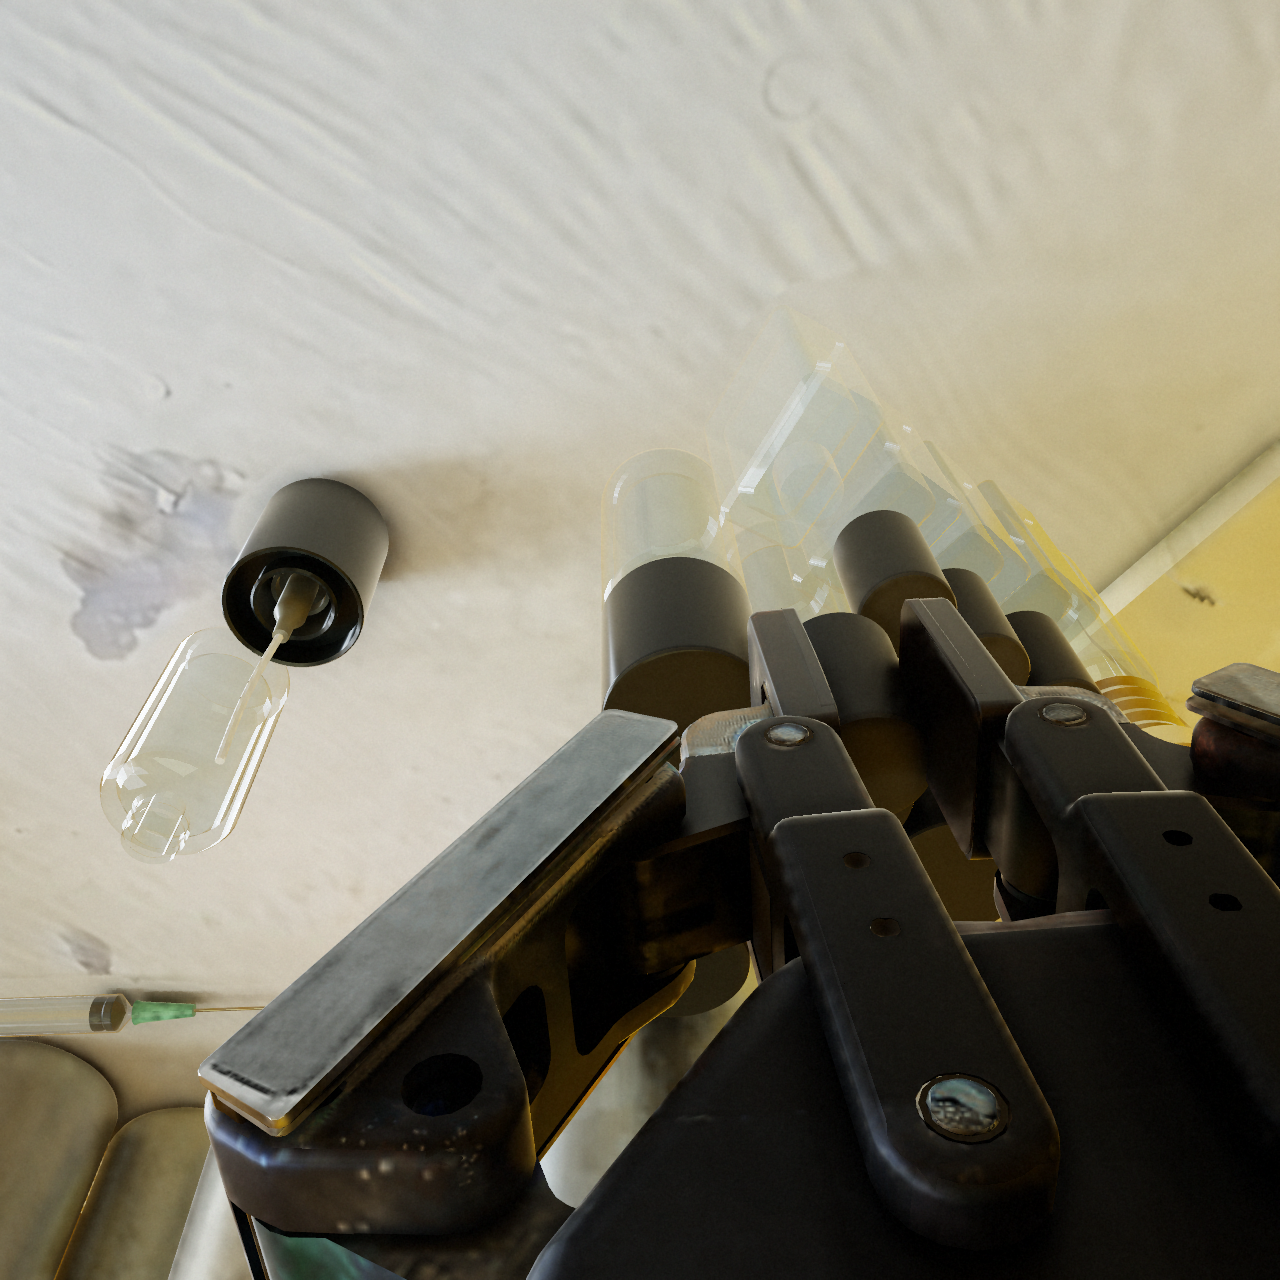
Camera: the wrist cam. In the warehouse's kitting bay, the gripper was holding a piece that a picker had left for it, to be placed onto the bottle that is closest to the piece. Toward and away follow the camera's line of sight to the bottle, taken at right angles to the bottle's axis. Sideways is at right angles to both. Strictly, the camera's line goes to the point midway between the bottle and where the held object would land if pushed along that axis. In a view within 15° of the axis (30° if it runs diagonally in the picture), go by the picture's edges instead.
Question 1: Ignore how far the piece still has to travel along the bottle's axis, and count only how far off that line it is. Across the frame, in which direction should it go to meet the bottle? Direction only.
right
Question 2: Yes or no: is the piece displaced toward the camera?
No
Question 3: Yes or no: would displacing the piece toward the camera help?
Yes
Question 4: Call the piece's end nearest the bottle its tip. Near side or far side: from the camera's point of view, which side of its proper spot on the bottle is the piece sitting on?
Far side
